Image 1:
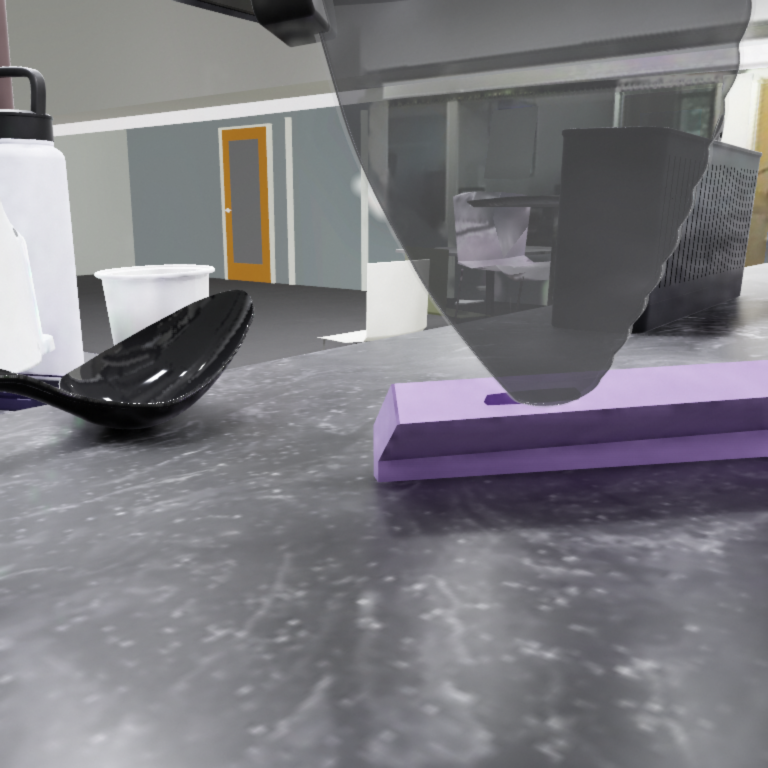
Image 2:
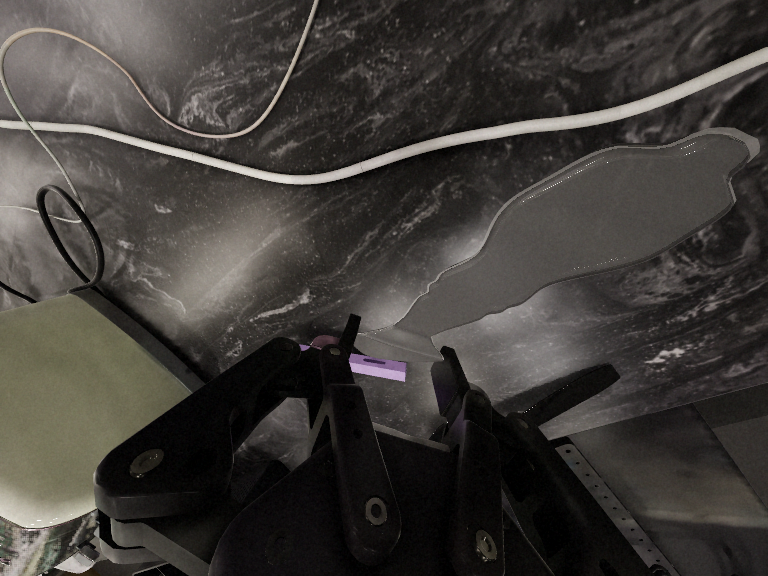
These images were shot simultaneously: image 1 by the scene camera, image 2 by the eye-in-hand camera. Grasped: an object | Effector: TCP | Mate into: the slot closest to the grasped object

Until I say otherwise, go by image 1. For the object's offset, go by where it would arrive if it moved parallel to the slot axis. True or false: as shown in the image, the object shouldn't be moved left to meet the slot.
False
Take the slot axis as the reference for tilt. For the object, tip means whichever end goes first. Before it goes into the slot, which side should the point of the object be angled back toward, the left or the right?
It should be angled back toward the left.
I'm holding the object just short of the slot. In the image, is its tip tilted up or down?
Down
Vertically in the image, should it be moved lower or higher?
Higher
